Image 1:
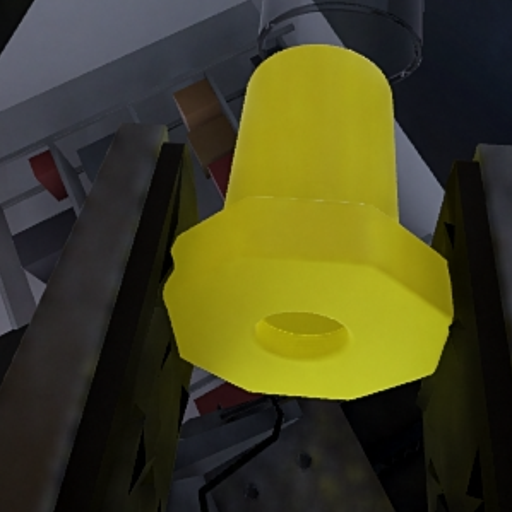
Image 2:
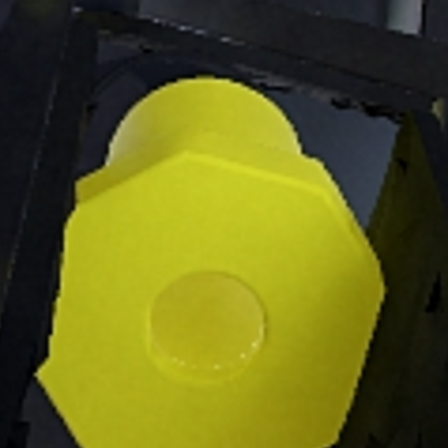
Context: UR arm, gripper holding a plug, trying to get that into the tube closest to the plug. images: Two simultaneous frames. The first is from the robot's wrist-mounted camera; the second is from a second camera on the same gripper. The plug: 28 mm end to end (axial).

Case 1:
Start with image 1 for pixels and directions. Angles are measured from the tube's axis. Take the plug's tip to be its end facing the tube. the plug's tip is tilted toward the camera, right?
no
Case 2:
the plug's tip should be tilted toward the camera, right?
yes
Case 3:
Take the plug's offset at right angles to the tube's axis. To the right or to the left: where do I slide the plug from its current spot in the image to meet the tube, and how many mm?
To the right, 1.9 mm
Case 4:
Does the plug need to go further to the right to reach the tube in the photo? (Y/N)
Y
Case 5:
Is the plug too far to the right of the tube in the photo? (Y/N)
N
